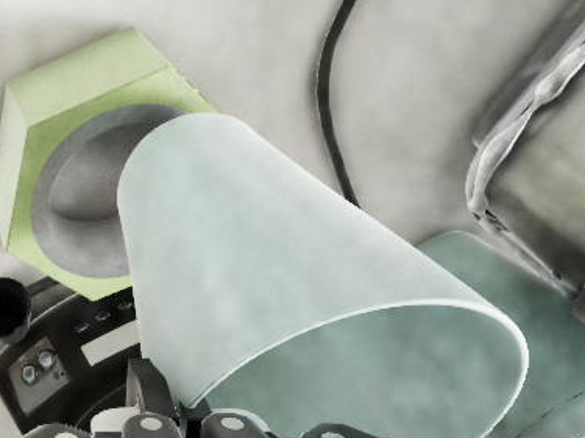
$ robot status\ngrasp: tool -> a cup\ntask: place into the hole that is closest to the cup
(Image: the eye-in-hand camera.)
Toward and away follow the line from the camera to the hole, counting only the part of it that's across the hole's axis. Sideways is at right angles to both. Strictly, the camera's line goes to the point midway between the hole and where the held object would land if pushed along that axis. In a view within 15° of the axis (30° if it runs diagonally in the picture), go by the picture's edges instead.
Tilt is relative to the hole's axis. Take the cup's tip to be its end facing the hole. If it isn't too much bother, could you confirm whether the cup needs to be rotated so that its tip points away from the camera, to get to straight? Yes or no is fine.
No
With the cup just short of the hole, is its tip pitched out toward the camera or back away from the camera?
Back away from the camera
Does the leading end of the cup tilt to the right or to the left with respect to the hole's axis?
right
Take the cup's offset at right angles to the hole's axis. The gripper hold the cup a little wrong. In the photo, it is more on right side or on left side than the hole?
Right side
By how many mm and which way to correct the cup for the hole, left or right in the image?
24.2 mm left
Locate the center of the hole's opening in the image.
(126, 200)
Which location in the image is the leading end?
(187, 180)
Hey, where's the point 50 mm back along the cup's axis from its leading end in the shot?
(229, 254)
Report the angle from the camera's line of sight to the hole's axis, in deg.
38°
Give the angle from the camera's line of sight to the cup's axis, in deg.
35°
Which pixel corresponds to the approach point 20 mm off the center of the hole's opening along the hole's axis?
(141, 227)
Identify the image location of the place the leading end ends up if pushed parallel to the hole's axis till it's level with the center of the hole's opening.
(176, 167)
